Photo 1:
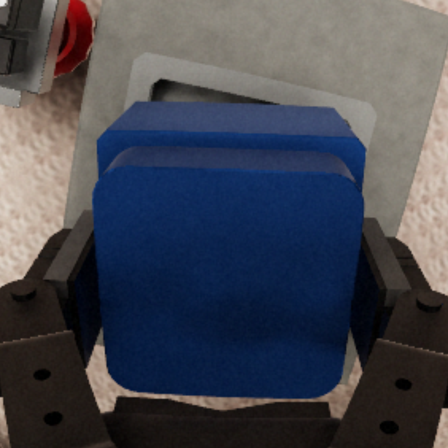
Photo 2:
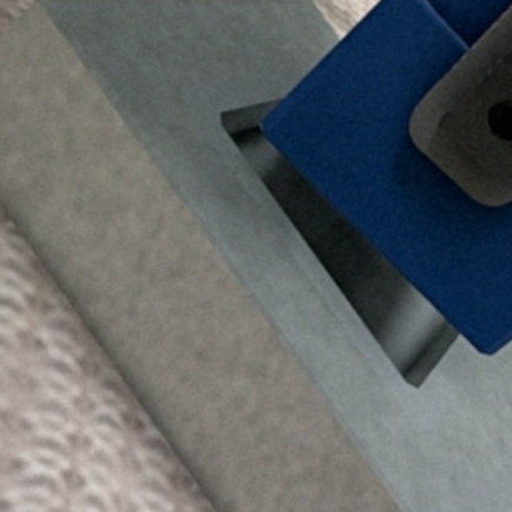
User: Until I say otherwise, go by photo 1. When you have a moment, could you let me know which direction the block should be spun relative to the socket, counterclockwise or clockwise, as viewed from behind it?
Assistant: Clockwise

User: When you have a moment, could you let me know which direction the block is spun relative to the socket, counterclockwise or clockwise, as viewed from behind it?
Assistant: Counterclockwise

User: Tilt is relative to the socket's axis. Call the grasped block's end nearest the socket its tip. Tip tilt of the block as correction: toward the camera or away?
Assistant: As correction, the tip should be tilted 4° away from the camera.

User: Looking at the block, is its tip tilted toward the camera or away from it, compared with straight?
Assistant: toward

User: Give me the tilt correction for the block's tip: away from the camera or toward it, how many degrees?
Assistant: Away from the camera, 4°

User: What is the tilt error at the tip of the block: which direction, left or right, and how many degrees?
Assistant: Right, 5°

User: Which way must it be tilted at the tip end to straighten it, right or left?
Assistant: left
